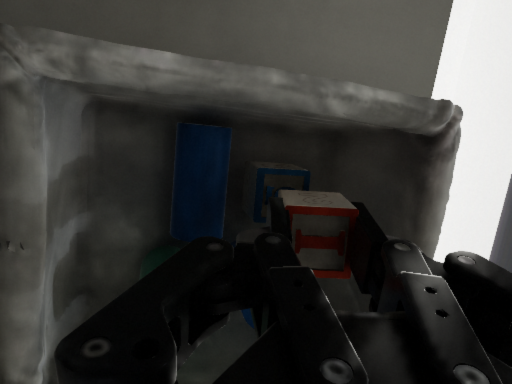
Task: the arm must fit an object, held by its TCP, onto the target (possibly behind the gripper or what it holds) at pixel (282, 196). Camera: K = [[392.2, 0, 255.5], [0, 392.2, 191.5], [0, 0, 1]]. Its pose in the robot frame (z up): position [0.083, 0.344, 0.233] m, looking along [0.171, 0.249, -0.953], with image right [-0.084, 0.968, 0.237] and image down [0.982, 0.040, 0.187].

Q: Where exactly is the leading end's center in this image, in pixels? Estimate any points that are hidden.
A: (306, 221)
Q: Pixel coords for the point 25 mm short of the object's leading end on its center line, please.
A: (316, 239)
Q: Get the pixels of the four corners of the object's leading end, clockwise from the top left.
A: (278, 189), (340, 192), (334, 252), (273, 249)
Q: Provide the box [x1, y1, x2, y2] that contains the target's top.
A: [252, 167, 311, 224]
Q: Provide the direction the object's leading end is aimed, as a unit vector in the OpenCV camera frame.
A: [-0.03, -0.22, 0.97]
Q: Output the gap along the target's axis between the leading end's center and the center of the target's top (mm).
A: 26.5 mm
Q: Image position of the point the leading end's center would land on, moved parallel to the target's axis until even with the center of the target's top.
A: (288, 208)
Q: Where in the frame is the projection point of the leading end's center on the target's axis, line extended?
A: (299, 207)
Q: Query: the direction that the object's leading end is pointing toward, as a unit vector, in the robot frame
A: [-0.05, 0.21, -0.98]
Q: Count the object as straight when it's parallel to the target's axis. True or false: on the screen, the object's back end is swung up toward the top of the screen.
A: False
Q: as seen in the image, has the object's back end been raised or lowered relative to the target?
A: it's been lowered.
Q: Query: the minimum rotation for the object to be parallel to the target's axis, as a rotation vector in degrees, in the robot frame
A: [-12, -3, 0]
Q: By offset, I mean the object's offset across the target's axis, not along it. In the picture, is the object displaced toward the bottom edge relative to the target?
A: Yes
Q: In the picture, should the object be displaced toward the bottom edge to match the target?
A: No
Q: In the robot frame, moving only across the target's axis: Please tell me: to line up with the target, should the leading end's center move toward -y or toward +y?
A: -y
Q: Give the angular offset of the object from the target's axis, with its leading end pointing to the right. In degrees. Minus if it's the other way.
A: 12
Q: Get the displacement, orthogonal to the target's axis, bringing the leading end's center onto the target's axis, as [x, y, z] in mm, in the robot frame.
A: [-6.6, -4.5, 0.0]
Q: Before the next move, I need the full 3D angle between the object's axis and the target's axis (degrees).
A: 12 degrees
